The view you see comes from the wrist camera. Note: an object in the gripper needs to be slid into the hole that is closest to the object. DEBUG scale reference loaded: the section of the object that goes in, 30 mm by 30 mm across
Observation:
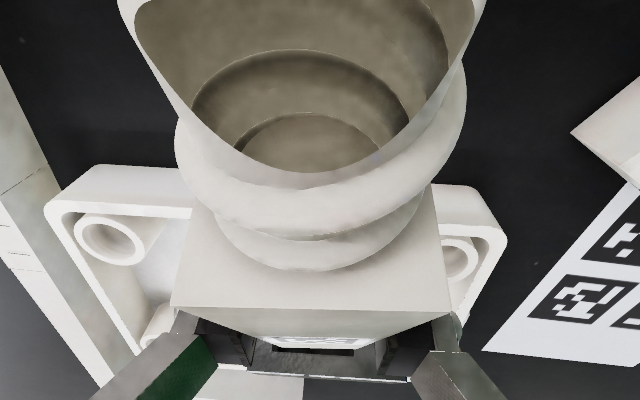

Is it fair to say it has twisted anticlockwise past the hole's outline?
Yes
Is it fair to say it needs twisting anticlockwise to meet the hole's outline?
No
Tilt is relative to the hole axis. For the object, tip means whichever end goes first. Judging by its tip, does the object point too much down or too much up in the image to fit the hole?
up
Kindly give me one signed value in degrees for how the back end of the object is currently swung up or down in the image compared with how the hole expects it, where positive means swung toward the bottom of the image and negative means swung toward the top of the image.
+4°
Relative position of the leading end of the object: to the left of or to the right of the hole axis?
right
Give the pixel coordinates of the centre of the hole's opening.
[315, 310]
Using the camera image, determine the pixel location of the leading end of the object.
[319, 308]
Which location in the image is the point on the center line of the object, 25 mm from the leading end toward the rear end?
[319, 296]
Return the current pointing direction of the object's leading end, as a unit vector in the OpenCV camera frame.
[0.01, 0.47, 0.88]
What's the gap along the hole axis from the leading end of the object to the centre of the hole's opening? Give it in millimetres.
Hard to tell when looking along the axis: roughly 0 to 6 mm. A look from the side would settle it.
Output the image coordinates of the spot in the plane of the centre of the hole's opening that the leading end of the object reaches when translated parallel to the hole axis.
[319, 310]
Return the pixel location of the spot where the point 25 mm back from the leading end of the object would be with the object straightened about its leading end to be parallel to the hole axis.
[320, 292]
